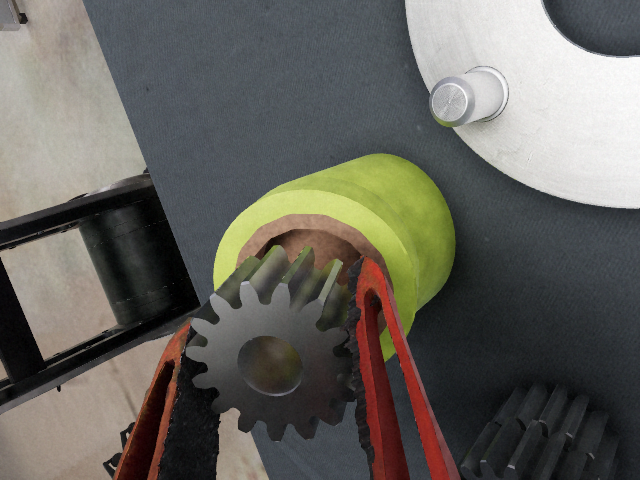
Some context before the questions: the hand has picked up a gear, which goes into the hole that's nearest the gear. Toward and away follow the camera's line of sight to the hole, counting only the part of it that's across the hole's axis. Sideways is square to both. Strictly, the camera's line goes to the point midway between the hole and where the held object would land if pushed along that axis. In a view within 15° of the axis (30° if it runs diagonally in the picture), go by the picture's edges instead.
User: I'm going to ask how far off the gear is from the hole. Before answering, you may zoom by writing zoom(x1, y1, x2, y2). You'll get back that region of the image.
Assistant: zoom(130, 120, 430, 420)
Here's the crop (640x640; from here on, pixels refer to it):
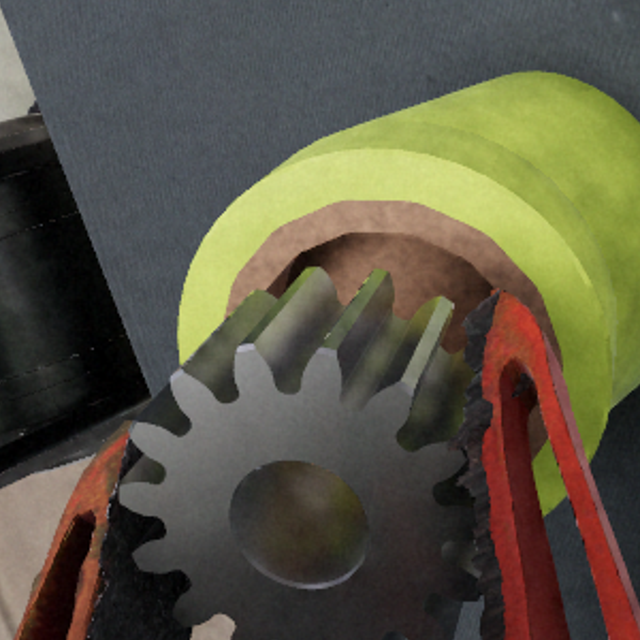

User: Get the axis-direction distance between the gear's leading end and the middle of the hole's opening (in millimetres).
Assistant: 26.1

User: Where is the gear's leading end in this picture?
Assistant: [356, 419]

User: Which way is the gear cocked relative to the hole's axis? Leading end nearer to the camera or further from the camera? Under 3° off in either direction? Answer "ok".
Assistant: ok

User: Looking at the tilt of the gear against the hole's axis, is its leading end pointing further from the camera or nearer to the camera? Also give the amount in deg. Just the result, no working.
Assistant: 0°

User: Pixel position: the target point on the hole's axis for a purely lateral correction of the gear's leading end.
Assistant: [340, 449]

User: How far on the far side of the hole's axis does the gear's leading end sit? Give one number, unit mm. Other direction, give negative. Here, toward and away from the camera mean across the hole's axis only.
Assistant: -5.1

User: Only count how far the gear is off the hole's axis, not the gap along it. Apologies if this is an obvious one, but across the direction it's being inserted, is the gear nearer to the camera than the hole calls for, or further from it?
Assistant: nearer

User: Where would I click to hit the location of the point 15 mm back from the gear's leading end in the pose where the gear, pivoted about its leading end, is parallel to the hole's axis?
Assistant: [323, 478]

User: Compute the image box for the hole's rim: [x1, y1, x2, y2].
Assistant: [249, 231, 526, 492]

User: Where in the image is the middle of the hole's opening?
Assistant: [386, 367]

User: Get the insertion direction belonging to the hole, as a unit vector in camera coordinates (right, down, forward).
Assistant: [0.21, -0.32, 0.92]

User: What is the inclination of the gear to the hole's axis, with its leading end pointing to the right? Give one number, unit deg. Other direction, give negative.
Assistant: 0

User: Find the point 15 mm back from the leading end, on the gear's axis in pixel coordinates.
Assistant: [324, 478]

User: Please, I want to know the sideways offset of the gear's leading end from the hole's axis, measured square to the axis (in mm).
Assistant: 5.1
